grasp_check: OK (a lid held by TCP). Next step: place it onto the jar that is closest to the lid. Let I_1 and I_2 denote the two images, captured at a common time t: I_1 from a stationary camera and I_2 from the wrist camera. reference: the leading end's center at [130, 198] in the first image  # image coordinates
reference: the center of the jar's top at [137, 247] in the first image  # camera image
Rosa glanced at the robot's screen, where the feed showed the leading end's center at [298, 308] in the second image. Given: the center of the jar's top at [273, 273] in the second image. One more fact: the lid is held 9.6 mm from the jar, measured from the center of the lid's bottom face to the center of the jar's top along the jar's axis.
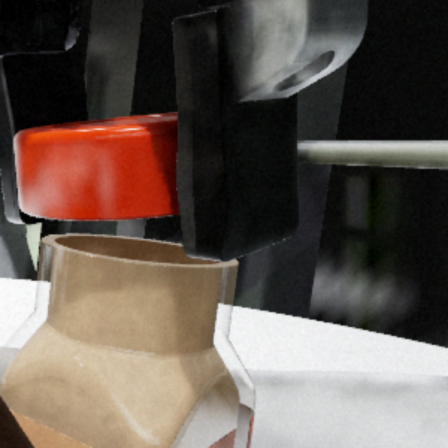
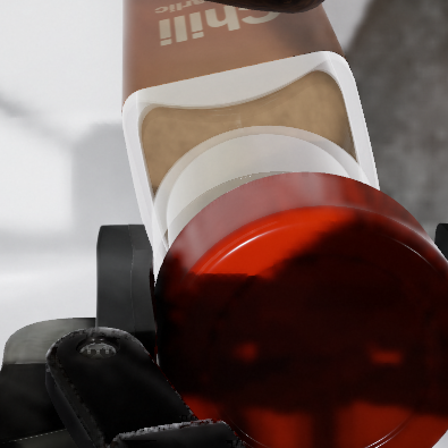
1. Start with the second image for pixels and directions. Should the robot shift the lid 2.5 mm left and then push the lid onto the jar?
No. Tilt the lid's tail end 5° left and 11° away from the camera, pivoting on its leading end. Then make that move, and guide it straight on.
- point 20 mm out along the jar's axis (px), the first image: [148, 145]
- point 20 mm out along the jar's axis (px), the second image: [291, 360]
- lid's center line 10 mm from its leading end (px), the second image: [312, 341]
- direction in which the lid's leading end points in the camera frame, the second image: [0.02, -0.19, 0.98]
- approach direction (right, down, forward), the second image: [0.05, -0.39, 0.92]
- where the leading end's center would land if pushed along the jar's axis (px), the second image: [289, 269]
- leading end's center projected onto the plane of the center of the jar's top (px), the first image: [125, 245]
